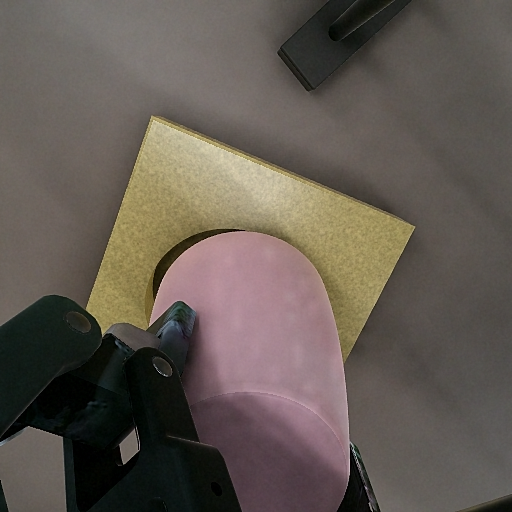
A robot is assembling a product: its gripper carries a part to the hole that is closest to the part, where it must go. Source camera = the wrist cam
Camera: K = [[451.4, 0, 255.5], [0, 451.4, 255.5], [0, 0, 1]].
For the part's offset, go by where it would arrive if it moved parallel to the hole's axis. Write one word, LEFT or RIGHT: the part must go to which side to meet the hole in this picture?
LEFT

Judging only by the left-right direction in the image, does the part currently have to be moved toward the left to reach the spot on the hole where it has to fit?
Yes

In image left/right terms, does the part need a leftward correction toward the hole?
Yes

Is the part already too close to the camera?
Yes
